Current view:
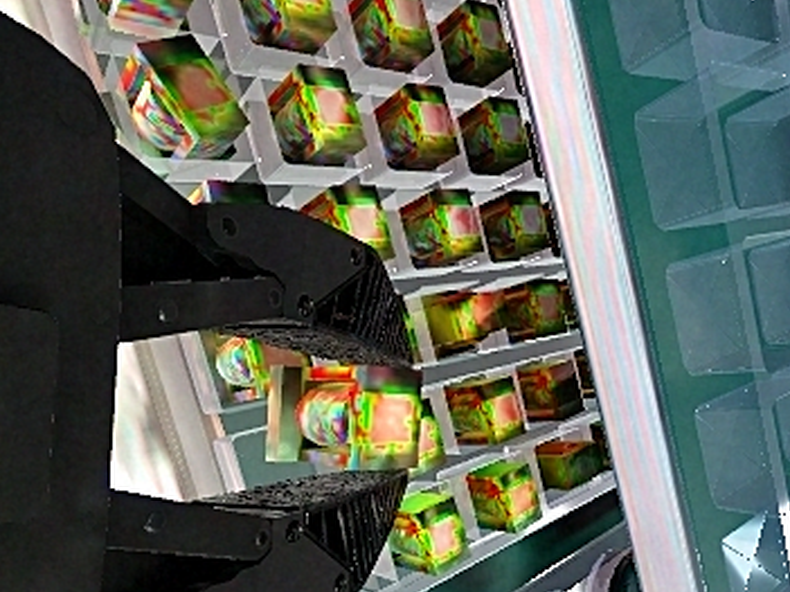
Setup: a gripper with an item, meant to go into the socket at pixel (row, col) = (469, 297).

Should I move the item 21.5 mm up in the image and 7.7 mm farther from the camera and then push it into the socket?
No. That move goes the wrong way. Tilt the item's rear end 4 degrees up in the image and 5 degrees closer to the camera, pivoting on its leading end. Turn it 16 degrees counterclockwise, as seen from its rear end. Shift the item 21.5 mm down in the image and 7.7 mm farther from the camera. Then guide it straight in.
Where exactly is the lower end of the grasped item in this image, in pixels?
(312, 413)
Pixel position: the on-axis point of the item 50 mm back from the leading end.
(389, 418)
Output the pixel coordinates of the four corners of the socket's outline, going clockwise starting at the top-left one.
(229, 436), (332, 410), (356, 497), (259, 534)
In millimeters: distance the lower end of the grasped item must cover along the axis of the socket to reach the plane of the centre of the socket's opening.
36.2 mm
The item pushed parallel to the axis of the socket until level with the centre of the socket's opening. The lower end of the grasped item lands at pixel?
(277, 417)
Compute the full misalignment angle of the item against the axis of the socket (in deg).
6 degrees
